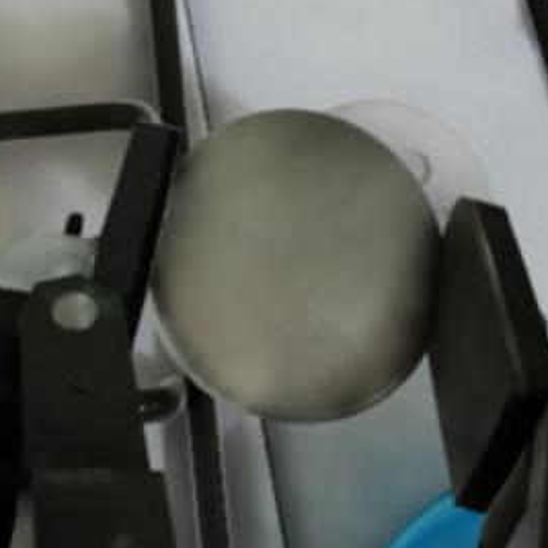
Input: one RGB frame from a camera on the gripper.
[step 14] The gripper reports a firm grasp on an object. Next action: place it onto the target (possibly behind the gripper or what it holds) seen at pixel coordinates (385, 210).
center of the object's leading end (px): x=281, y=265
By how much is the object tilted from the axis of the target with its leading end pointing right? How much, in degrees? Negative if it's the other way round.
-5
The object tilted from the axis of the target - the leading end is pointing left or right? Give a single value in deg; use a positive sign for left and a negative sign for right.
5
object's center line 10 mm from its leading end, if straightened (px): x=288, y=262
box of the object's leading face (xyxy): [142, 127, 417, 420]
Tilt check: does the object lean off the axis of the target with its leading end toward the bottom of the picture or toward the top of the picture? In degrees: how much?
down, 3 deg
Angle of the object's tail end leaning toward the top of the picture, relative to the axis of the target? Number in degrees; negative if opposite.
3
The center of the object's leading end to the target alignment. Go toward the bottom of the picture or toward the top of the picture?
up
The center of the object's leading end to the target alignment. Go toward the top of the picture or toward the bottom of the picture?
up
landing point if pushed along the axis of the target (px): x=278, y=267
